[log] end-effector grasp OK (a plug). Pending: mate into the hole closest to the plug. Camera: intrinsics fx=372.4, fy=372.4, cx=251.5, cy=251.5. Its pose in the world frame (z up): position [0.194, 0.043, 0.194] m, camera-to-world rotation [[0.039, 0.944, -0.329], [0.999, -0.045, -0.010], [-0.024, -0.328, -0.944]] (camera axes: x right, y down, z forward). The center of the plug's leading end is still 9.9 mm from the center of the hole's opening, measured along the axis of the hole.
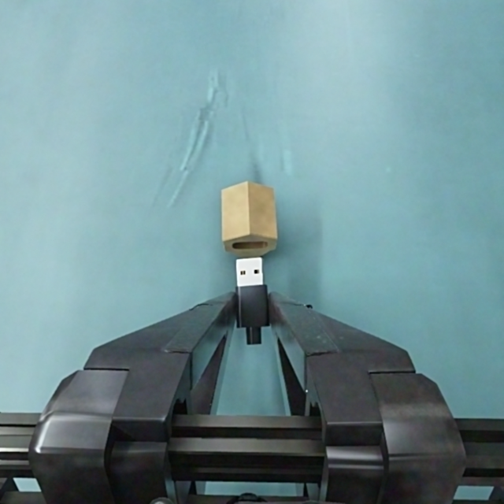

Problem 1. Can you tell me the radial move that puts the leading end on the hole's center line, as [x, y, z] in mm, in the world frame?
[0.0, 0.1, -8.1]

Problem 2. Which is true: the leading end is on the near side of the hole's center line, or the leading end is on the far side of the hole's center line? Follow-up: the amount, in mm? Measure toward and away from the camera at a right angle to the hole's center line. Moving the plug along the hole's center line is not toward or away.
near side, 8.1 mm

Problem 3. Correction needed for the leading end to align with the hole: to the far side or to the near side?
far side

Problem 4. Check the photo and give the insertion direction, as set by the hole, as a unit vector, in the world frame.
[-1.00, 0.00, 0.00]

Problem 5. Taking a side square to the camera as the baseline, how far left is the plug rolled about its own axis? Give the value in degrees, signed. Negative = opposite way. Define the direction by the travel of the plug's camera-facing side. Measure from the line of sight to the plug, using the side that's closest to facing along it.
10.3

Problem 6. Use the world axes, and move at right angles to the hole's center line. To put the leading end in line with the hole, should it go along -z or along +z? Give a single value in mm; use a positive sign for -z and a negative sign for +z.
8.1

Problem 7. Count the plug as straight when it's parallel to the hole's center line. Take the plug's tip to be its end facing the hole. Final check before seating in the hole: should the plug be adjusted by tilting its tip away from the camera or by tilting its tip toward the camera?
It should be adjusted by tilting its tip 5.4° away from the camera.

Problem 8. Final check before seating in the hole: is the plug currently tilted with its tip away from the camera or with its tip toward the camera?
It is tilted with its tip 5.4° toward the camera.

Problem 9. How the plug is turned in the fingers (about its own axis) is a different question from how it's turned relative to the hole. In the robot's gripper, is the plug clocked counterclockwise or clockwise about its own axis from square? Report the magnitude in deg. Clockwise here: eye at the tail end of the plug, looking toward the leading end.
counterclockwise, 9.2°

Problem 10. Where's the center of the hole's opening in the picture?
(250, 245)

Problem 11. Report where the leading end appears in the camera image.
(250, 259)

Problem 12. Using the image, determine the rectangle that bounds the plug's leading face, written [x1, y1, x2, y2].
[235, 257, 263, 262]

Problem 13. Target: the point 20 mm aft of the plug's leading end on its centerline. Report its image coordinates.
(252, 304)

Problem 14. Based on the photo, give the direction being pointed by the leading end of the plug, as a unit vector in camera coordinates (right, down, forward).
[-0.05, -0.97, 0.24]

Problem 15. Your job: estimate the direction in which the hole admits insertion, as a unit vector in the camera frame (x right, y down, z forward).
[-0.04, -0.94, 0.33]

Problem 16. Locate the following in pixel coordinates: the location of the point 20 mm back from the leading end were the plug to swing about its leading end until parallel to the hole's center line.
(251, 303)

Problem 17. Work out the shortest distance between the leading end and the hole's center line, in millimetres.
8.1 mm
